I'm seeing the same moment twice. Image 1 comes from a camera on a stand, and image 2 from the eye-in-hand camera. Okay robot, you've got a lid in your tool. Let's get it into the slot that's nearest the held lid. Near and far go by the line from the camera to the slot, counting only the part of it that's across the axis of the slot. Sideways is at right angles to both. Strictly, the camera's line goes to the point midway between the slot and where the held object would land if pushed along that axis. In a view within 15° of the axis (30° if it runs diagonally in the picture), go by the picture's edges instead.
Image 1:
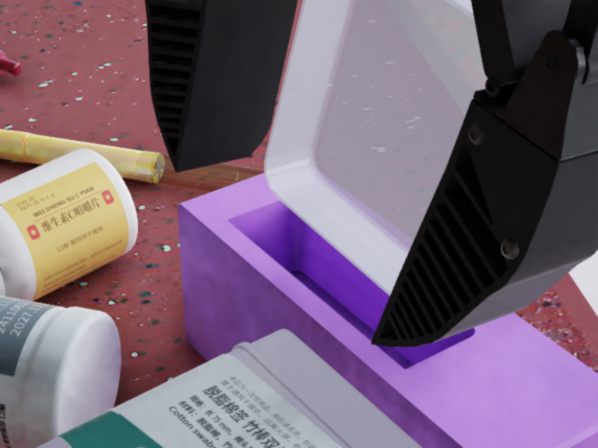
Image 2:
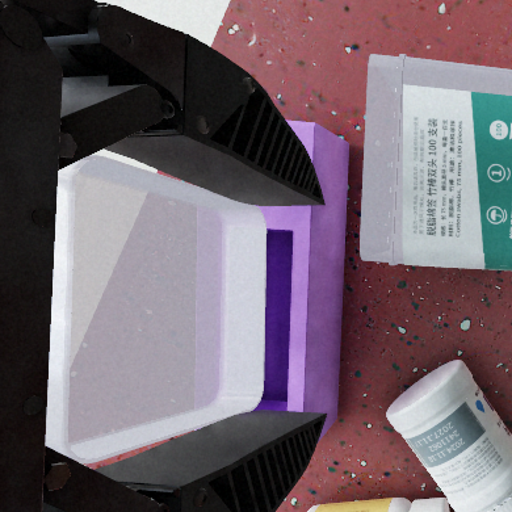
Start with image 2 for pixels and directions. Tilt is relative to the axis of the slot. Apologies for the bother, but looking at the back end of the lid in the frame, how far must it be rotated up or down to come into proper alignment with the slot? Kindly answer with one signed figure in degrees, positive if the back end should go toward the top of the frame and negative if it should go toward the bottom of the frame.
-11°
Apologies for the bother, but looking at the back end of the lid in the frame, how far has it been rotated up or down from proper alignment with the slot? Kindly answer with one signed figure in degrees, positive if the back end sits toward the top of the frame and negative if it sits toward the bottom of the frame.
+11°
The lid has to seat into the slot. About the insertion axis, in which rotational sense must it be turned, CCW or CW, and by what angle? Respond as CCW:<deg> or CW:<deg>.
CW:5
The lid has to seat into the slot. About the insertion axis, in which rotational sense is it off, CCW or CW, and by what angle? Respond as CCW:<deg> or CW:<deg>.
CCW:5
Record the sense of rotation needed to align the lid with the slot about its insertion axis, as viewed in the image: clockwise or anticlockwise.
clockwise
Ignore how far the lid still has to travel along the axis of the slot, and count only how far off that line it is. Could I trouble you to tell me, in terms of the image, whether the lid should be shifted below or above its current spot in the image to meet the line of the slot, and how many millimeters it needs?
Below, 9.0 mm
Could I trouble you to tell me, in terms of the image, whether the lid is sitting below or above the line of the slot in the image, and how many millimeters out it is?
Above, 9.0 mm
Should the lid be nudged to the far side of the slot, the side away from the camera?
Yes
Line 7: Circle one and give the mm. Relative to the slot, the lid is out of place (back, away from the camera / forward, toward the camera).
Forward, toward the camera, 3.6 mm
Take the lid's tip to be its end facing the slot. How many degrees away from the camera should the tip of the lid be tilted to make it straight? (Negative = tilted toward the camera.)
5°
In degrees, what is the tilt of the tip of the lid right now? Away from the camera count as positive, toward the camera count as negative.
-5°
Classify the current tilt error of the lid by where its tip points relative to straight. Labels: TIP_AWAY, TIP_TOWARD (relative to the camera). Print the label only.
TIP_TOWARD
